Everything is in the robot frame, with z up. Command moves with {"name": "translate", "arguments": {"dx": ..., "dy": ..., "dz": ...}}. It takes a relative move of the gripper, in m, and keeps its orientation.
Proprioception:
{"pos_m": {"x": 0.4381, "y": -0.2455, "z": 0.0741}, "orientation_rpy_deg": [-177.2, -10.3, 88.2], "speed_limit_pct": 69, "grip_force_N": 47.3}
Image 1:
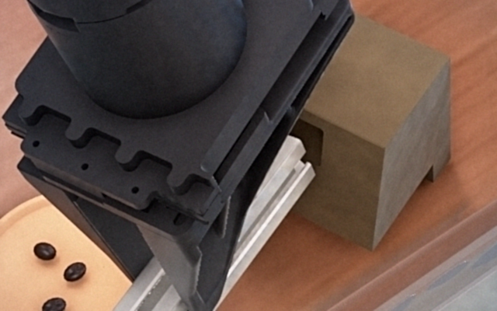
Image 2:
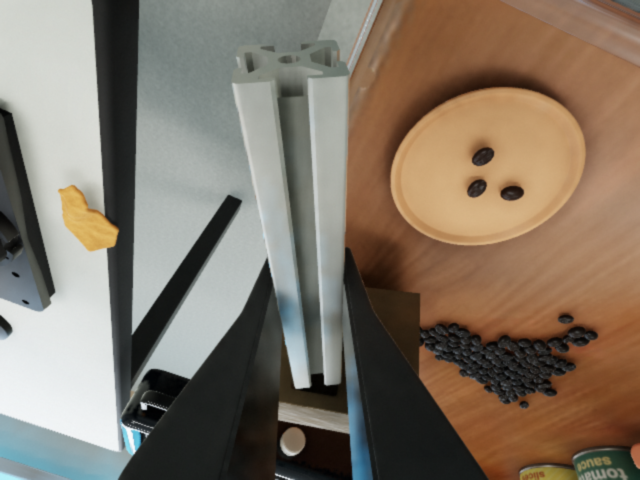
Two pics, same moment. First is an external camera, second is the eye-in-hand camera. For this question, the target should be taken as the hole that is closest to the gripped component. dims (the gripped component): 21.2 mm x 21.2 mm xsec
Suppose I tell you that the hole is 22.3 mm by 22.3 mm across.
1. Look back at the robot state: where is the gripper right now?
{"x": 0.4381, "y": -0.2455, "z": 0.0741}
